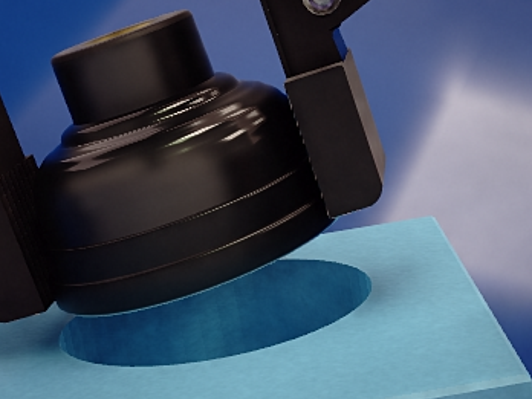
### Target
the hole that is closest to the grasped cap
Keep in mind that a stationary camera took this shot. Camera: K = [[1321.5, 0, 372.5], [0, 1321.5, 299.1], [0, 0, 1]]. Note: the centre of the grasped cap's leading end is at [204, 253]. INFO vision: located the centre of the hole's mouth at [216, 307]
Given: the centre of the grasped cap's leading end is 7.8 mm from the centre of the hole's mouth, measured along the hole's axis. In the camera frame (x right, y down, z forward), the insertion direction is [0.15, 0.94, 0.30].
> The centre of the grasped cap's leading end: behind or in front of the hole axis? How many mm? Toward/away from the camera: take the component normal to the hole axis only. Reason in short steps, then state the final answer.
Leading end at [204, 253], hole at [216, 307]
Gap along the axis ≈ 7.8 mm
Pushed straight in, it lands at [214, 307]
Its miss has a component of 0.5 px away from the viewer
Scale that way ≈ 2.07 px/mm
Offset = 0.5 / 2.07 = 0.2 mm
So: 0.2 mm behind

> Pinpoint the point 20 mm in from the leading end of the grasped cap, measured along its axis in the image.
[151, 114]

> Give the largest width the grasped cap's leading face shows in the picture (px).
306

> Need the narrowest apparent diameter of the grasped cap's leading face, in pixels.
67

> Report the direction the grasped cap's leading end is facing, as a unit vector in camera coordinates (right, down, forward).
[0.31, 0.90, 0.29]
